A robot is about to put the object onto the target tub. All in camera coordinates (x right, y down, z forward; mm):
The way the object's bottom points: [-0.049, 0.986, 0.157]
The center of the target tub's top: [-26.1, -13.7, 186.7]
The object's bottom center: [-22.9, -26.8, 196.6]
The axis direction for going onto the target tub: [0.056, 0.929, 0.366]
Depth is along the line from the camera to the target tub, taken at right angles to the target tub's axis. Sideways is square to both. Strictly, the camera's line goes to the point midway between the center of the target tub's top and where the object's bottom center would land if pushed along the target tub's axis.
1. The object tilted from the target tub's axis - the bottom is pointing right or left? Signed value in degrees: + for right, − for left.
-8

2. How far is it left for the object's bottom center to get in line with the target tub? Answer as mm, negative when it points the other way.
+5.7

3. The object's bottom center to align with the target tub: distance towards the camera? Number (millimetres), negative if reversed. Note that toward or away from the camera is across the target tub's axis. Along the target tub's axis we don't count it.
+13.3

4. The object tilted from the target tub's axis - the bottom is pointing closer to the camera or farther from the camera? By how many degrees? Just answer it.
closer, 12°
